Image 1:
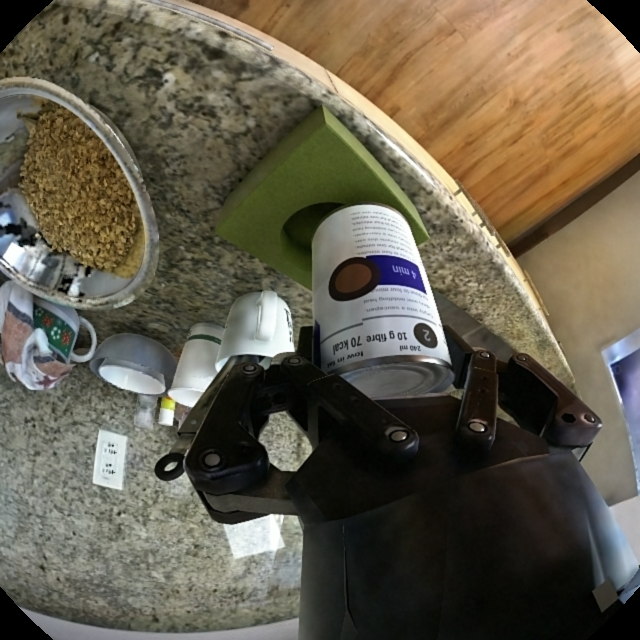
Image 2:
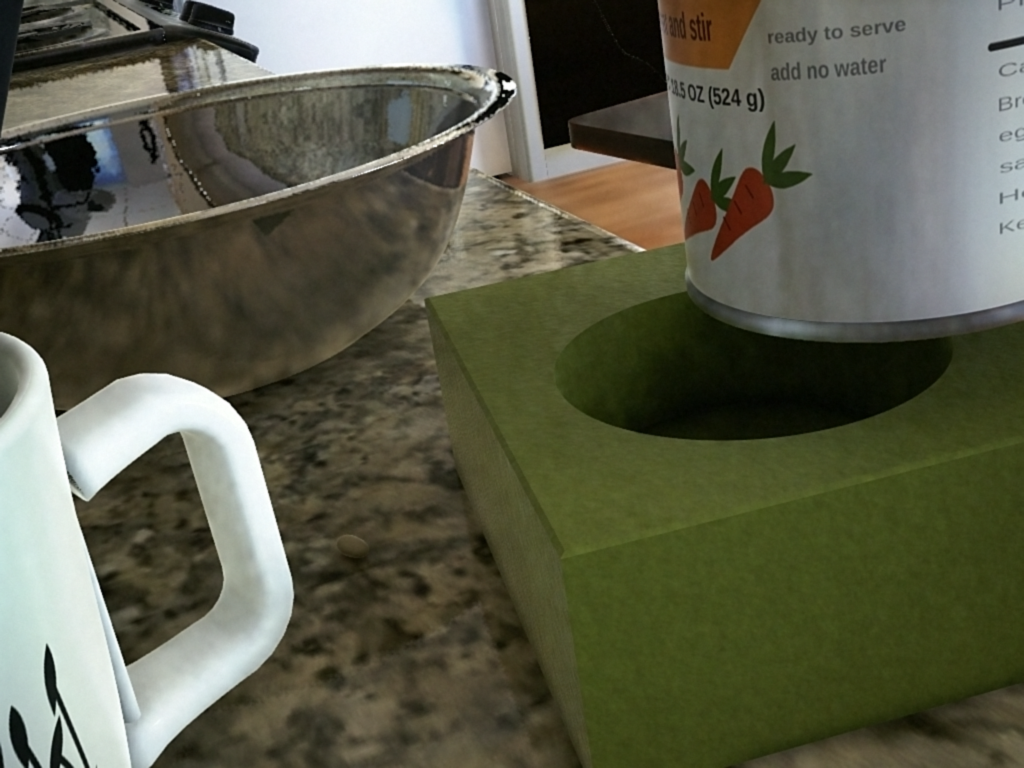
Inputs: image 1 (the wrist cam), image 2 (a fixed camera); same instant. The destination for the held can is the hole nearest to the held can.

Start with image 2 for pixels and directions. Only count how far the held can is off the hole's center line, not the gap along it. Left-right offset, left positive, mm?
-26.7 mm
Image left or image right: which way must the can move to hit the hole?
Image left
